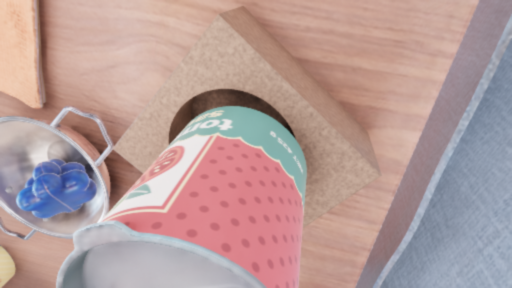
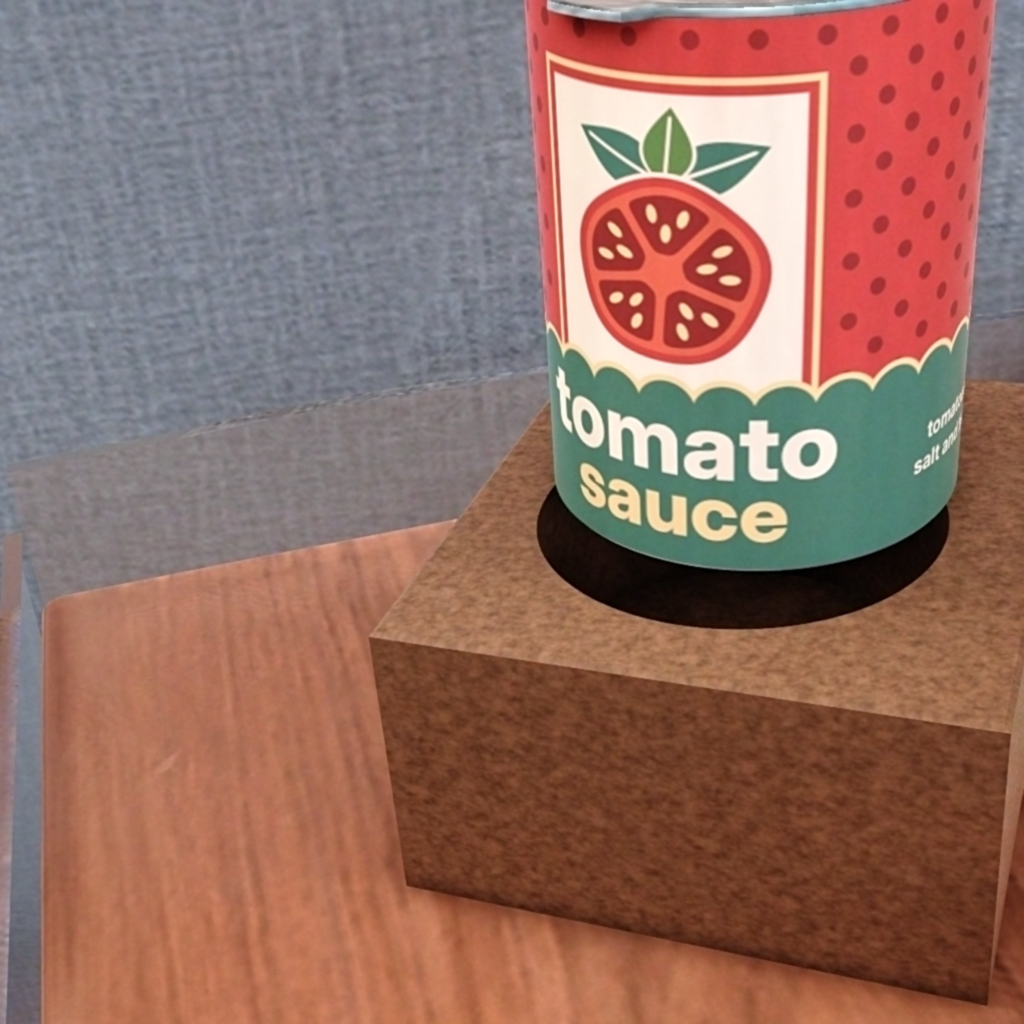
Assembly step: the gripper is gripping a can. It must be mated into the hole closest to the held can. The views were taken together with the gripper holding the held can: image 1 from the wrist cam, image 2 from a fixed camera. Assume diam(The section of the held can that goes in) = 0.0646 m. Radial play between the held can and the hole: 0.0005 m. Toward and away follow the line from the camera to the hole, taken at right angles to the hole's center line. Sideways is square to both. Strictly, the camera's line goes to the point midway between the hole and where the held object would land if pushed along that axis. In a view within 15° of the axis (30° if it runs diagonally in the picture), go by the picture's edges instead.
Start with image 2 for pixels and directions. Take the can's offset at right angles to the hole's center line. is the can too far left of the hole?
no
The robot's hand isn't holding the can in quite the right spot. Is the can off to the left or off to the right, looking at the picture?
It's off to the right.
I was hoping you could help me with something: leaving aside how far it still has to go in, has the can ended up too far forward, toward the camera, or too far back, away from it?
back
